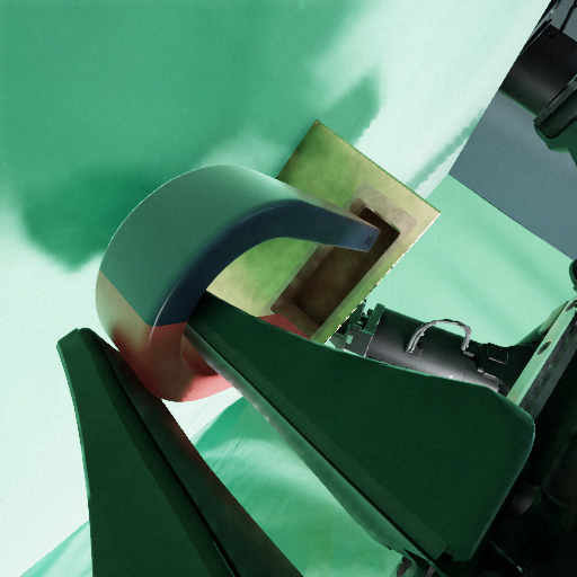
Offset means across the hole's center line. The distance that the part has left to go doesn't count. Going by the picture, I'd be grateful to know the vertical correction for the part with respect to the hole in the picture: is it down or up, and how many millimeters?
Up, 4.2 mm
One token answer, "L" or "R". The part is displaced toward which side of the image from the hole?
L
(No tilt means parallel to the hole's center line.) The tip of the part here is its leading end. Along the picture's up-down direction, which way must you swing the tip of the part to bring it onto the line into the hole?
Upward
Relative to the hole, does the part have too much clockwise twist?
No.
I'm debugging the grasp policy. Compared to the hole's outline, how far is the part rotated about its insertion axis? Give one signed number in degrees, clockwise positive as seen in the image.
-8°
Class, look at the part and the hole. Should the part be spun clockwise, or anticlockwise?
clockwise
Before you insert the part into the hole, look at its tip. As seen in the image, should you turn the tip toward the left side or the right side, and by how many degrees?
The left side, 14 degrees
